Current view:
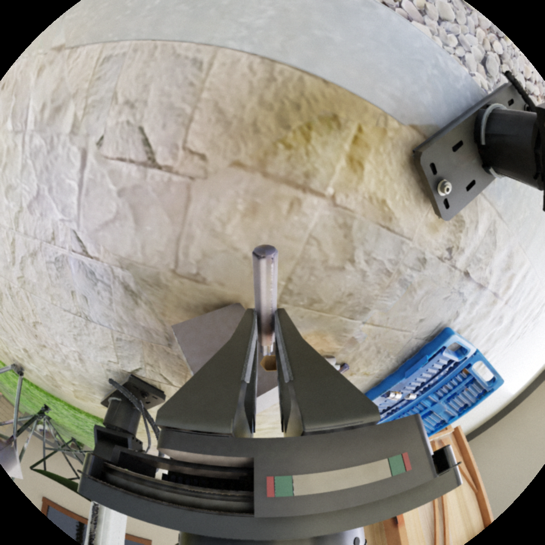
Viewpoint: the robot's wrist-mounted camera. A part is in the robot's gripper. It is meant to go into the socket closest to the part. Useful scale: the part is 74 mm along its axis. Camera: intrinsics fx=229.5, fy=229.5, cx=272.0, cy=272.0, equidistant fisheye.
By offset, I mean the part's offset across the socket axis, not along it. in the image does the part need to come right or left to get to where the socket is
right

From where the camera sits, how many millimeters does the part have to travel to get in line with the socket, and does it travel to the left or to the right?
3.9 mm, to the right

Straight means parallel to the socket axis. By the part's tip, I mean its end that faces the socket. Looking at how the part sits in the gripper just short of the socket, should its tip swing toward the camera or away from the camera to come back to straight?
Its tip should swing 5.0° toward the camera.

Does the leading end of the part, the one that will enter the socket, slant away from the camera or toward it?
away

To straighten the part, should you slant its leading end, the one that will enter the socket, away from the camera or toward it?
toward

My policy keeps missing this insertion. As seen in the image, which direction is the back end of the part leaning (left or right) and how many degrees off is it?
Left, 2.6 degrees

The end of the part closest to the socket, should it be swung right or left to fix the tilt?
It should be swung left.

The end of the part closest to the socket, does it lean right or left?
It leans right.

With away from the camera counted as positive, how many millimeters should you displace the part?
6.6 mm
